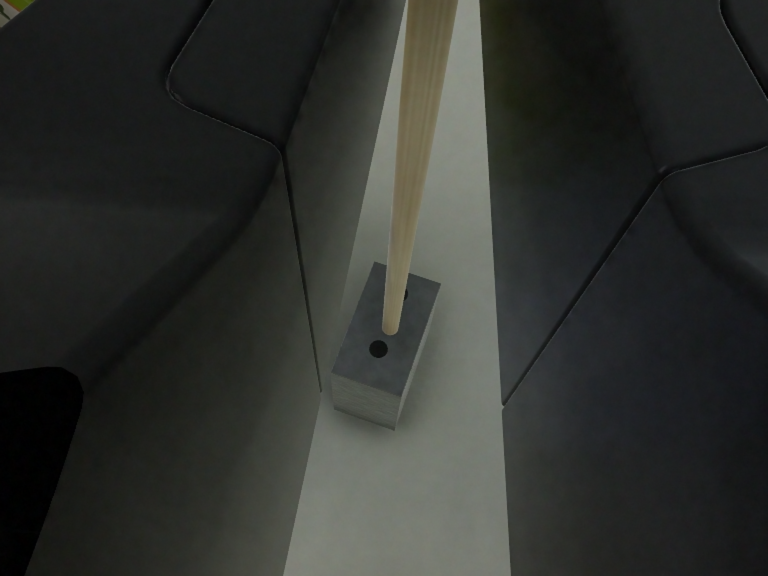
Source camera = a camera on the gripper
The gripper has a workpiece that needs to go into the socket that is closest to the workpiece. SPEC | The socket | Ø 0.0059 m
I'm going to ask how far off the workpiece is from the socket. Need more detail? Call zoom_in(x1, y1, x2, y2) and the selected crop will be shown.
zoom_in(350, 270, 450, 370)
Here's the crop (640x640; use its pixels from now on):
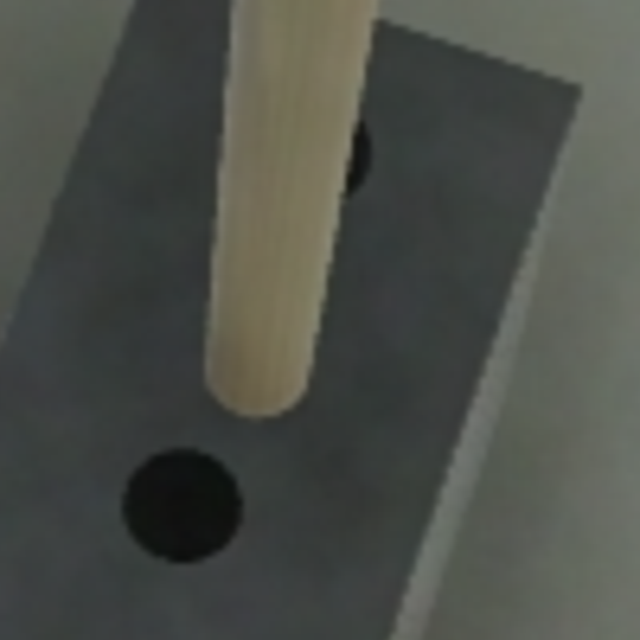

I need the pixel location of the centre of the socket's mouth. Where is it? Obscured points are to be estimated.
(182,505)

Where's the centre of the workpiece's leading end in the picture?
(256,370)

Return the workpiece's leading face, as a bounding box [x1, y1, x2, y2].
[204, 319, 309, 421]

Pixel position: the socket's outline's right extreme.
(242,512)

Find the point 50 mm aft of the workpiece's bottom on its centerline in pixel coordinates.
(299,45)

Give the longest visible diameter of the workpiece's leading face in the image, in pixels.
105 px

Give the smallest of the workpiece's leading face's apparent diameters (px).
101 px

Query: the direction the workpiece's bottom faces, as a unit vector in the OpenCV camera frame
[-0.03, 0.30, 0.95]

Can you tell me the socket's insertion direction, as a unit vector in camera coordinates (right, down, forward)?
[-0.03, 0.39, 0.92]

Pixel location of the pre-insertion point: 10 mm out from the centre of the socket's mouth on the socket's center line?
(188,437)

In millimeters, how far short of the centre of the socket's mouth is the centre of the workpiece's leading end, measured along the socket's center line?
9 mm

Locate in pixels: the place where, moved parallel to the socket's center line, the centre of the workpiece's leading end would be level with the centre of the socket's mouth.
(249,434)

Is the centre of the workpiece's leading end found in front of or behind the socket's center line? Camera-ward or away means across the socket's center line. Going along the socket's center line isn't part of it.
behind

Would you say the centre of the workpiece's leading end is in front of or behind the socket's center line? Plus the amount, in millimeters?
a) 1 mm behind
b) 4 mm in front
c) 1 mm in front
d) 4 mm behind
d

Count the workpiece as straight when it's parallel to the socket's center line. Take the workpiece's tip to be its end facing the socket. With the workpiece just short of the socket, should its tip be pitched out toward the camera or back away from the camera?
Out toward the camera

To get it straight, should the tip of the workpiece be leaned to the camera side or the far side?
Lean it 5.9° to the camera side.

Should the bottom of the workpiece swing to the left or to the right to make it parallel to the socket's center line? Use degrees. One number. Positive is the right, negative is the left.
0.0
